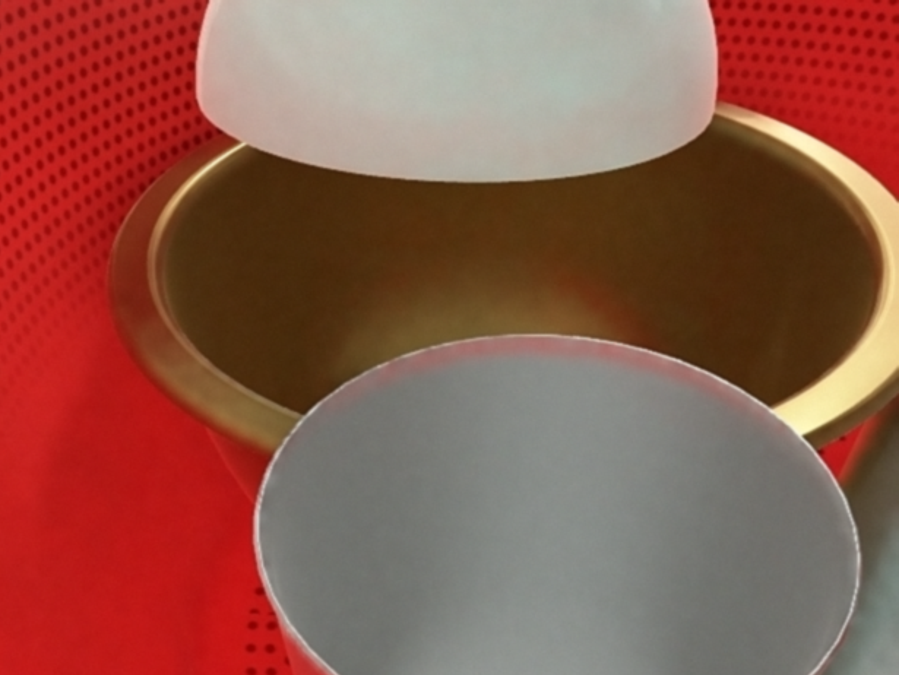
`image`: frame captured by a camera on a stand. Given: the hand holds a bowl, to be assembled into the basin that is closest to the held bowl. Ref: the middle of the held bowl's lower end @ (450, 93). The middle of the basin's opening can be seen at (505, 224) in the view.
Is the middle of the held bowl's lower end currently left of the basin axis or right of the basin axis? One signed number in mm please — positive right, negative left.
-14
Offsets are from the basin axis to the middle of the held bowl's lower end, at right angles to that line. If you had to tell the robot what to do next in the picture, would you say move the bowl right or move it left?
I'd say move it right.
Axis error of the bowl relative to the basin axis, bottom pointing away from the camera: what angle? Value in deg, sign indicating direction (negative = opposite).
-6.6
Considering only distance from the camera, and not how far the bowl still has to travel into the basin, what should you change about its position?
Move it closer to the camera
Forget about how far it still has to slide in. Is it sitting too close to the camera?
No
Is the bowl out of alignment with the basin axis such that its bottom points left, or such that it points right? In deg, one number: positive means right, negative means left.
-2.4
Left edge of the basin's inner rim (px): (161, 222)
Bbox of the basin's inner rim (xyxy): [152, 84, 886, 452]
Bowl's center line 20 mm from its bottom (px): (455, 9)
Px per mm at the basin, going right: 4.1
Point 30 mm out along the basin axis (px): (510, 109)
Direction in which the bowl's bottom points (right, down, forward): [0.00, 0.84, 0.54]
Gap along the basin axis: 26 mm
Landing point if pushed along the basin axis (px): (449, 186)
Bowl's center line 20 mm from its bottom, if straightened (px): (451, 12)
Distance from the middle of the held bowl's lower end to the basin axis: 24 mm
